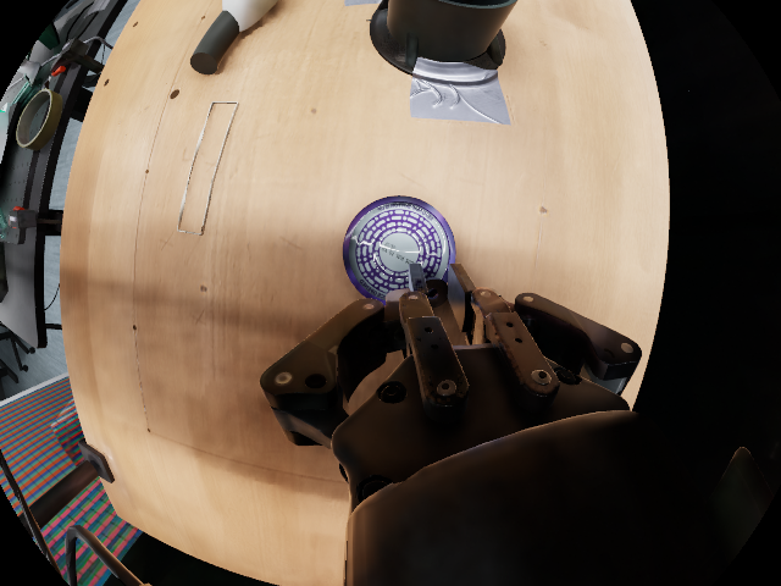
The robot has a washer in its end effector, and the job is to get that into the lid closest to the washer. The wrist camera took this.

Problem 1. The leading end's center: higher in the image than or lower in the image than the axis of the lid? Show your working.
Leading end at x=431, y=292, lid at x=399, y=252
Gap along the axis ≈ 5.0 mm
Pushed straight in, it lands at x=430, y=291
Its miss has a component of 39.3 px toward the bottom of the picture
Scale that way ≈ 1.71 px/mm
Offset = 39.3 / 1.71 = 23.0 mm
=> lower
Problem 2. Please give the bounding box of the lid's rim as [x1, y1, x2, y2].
[348, 201, 449, 302]
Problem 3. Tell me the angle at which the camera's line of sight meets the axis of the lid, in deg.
3°
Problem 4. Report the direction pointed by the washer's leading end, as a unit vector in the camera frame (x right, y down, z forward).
[-0.04, -0.54, 0.84]
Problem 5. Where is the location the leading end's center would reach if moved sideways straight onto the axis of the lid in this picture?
x=400, y=251
